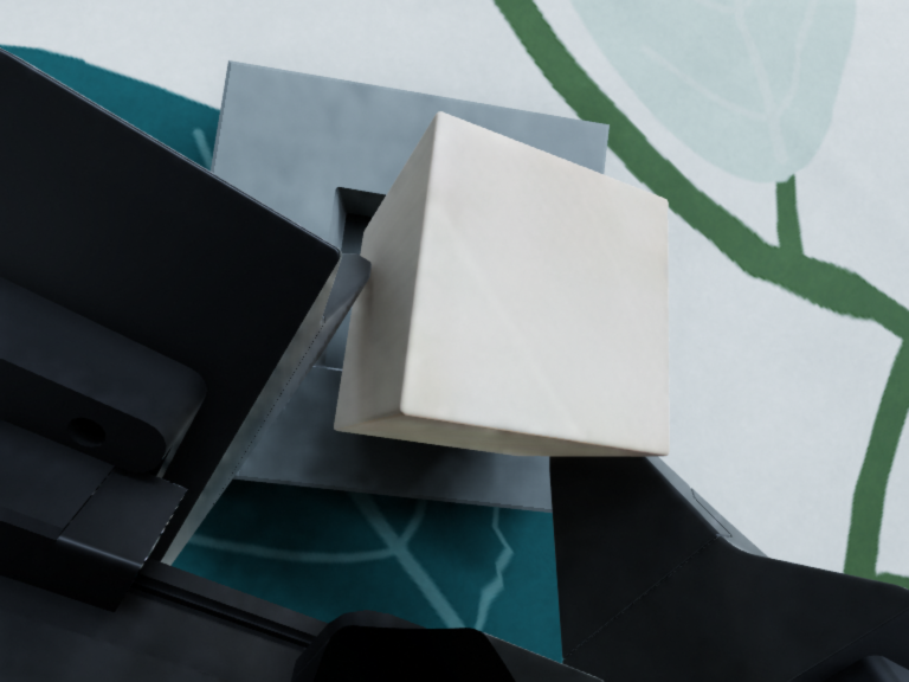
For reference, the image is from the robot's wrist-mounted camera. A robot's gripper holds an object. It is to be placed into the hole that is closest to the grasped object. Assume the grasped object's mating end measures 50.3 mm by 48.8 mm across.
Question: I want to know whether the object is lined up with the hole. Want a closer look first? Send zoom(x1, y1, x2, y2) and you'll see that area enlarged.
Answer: zoom(170, 142, 710, 682)
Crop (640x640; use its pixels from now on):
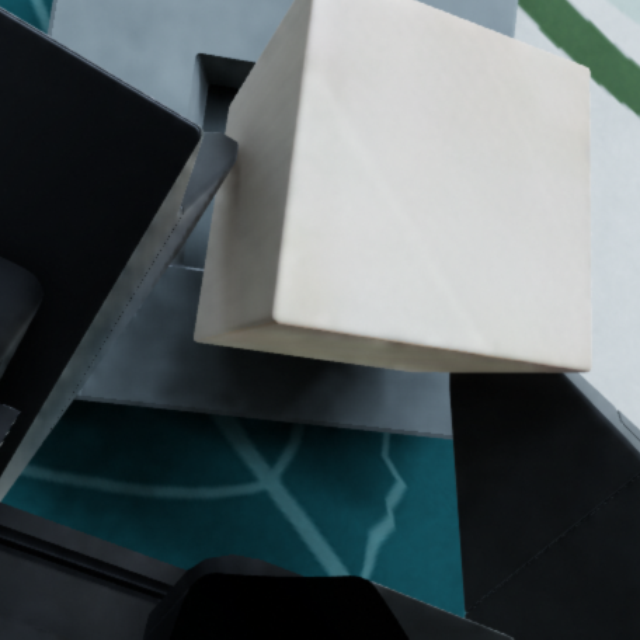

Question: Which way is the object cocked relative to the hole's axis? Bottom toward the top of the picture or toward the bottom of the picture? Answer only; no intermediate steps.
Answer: down

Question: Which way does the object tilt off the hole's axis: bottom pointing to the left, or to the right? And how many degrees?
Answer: left, 18°

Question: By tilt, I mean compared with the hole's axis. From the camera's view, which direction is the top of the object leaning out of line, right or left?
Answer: Right

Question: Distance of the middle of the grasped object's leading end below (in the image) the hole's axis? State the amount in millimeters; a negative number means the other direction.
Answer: 16.4

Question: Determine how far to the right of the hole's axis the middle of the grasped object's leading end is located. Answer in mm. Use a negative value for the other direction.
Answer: 7.7

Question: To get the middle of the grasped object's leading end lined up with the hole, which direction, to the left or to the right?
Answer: left
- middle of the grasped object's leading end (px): x=323, y=241
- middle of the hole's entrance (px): x=287, y=174
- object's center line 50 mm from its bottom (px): x=455, y=176
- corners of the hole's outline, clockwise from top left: x=196, y=52, x=403, y=84, x=378, y=295, x=164, y=268
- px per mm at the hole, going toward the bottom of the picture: 4.2
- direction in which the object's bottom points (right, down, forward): [-0.39, 0.19, 0.90]
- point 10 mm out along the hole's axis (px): x=287, y=167
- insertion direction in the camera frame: [-0.09, 0.05, 0.99]

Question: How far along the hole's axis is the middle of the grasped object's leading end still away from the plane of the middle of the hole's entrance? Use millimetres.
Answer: Can't tell exactly from nearly end-on: roughly 4 to 19 mm. A side view would help.
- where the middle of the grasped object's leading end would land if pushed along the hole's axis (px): x=319, y=244
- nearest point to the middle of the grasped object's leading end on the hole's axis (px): x=287, y=165
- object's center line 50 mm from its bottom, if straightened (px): x=347, y=224
